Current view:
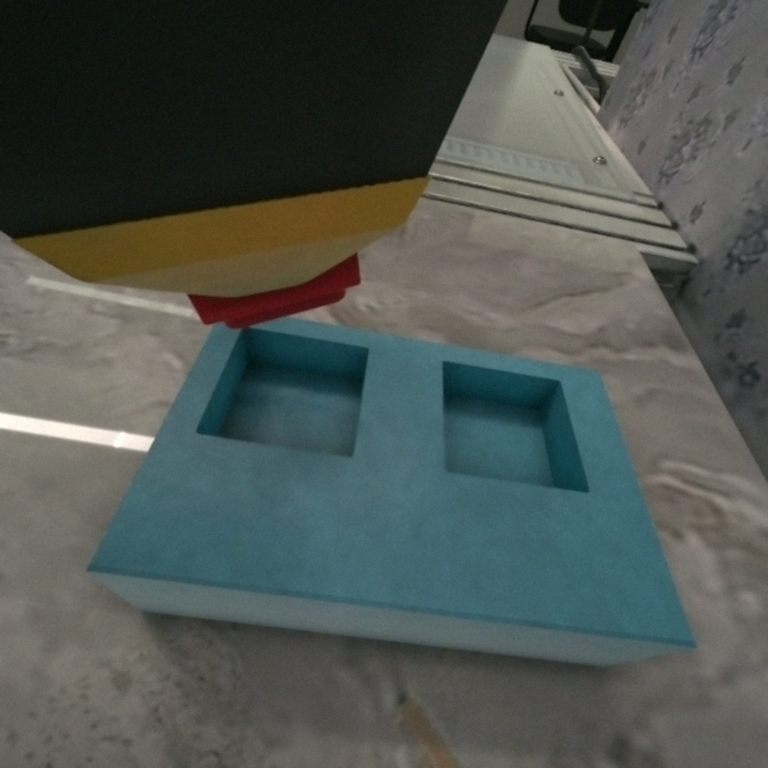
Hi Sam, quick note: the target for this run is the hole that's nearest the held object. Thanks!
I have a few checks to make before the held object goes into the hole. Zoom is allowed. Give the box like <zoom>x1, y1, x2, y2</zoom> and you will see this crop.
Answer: <zoom>60, 130, 450, 520</zoom>
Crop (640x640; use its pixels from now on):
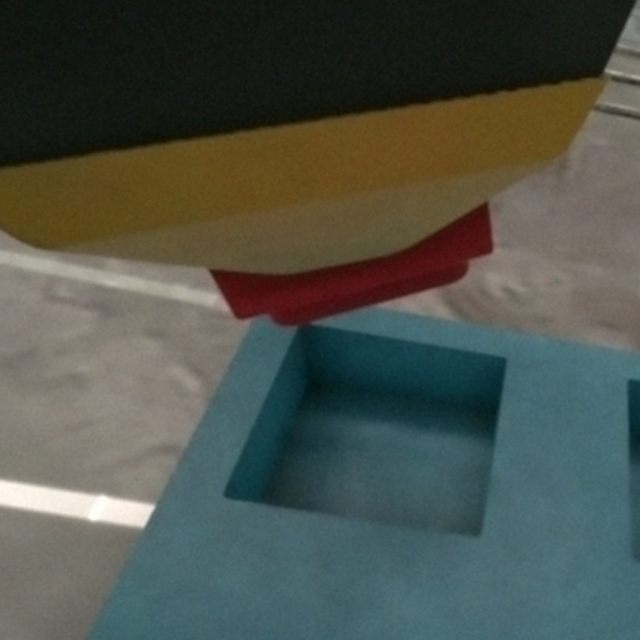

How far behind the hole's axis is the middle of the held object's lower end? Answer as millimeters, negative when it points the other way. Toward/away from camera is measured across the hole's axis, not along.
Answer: 13.6
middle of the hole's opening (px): (381, 419)

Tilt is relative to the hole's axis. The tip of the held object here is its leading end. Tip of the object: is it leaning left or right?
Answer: Right.

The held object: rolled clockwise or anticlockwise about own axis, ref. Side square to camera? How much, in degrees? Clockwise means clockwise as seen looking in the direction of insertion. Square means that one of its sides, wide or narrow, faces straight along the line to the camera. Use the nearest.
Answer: 0 deg
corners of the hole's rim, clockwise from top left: (300, 321), (507, 357), (481, 537), (220, 498)
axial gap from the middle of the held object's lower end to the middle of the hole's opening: 22.3 mm
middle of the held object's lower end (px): (357, 243)

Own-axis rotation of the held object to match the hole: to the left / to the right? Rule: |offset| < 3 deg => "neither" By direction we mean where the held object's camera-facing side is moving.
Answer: left

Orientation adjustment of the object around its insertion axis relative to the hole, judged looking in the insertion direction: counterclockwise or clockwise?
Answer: clockwise
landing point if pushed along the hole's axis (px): (362, 355)
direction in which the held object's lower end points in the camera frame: [0.04, 0.58, 0.81]

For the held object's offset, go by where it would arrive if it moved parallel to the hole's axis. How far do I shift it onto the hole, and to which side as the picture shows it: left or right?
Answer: 2.6 mm to the right
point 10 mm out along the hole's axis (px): (381, 374)
